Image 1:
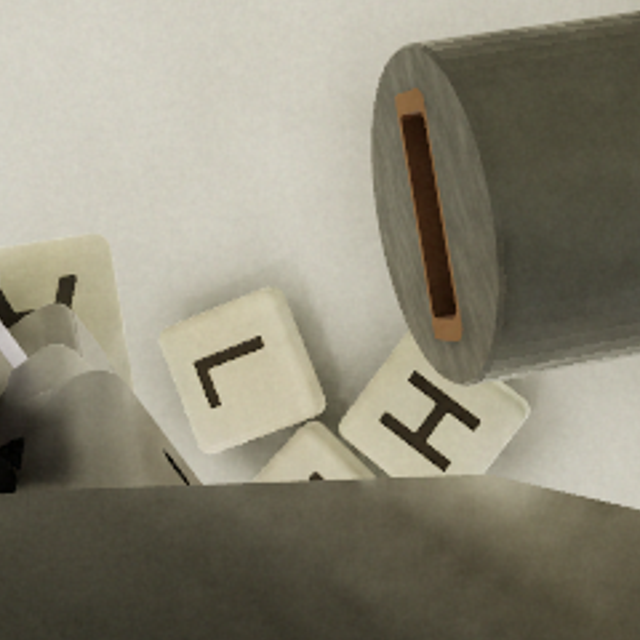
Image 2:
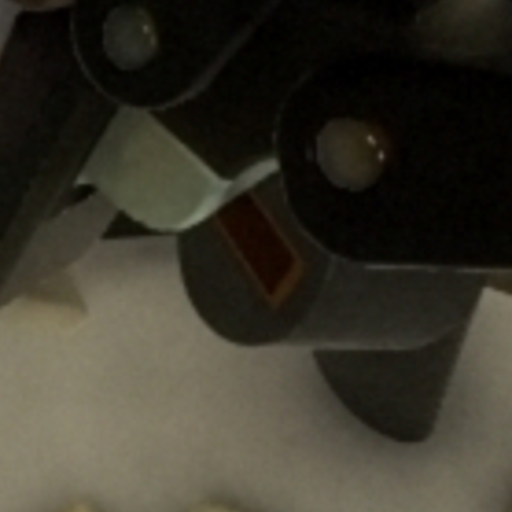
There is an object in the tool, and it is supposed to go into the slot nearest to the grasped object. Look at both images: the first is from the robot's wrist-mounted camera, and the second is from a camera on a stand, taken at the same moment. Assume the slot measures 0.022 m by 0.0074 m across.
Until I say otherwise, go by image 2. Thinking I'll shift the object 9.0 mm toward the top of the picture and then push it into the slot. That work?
Not yet. Tilt the object's tail end 11° toward the bottom of the picture and 9° away from the viewer, pivoting on its leading end. Then make that move, and push it straight in.
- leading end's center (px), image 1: x=118, y=323
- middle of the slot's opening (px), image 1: x=428, y=215
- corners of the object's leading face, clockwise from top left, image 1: x=94, y=234, x=111, y=230, x=142, y=414, x=124, y=414
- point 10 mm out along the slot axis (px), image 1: x=337, y=229
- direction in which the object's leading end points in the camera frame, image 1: [0.91, -0.12, 0.39]
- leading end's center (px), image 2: x=58, y=276
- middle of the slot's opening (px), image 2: x=248, y=228
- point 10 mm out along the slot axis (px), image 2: x=197, y=223
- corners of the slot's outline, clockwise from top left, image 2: x=228, y=165, x=296, y=260, x=270, y=296, x=206, y=201
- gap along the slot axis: 33.3 mm
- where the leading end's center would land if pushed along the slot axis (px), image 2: x=245, y=287
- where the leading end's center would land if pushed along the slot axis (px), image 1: x=417, y=273
